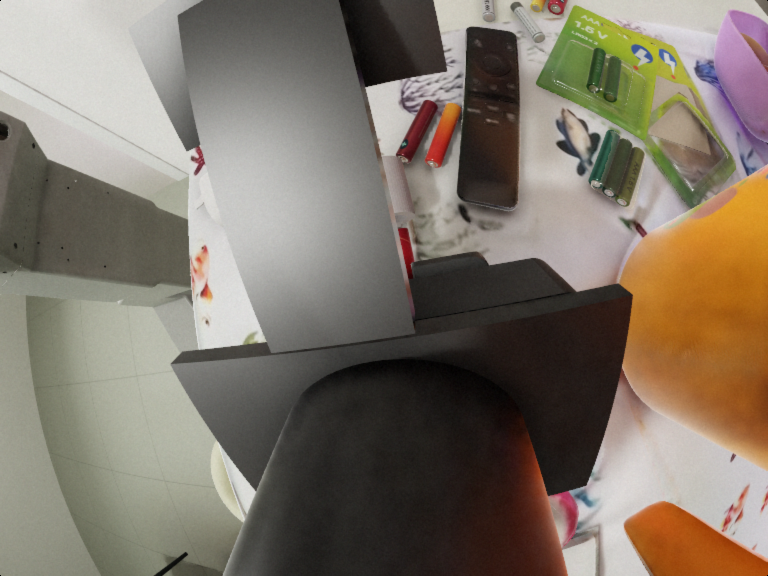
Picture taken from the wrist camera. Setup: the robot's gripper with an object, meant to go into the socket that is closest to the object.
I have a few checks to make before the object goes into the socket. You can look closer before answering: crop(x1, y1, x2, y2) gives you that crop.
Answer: crop(340, 180, 440, 280)
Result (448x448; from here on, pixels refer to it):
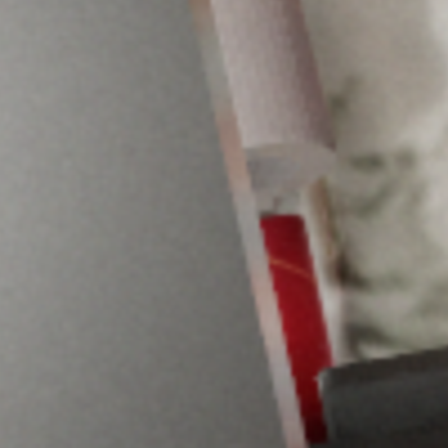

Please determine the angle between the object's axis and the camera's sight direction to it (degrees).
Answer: 83°

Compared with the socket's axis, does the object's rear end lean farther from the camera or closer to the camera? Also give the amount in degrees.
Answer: farther, 9°

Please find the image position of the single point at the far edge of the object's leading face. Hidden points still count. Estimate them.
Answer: [259, 218]

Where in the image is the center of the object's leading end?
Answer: [258, 213]

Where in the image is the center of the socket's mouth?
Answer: [250, 176]

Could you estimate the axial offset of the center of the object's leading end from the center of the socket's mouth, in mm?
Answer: 4.6 mm

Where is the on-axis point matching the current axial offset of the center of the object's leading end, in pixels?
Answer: [258, 214]

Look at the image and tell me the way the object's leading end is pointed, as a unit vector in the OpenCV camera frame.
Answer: [-0.20, -0.98, -0.05]

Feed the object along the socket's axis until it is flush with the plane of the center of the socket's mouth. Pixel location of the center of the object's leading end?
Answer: [249, 175]

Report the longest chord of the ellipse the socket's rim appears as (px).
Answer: 102 px

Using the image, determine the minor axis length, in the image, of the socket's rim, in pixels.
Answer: 32 px
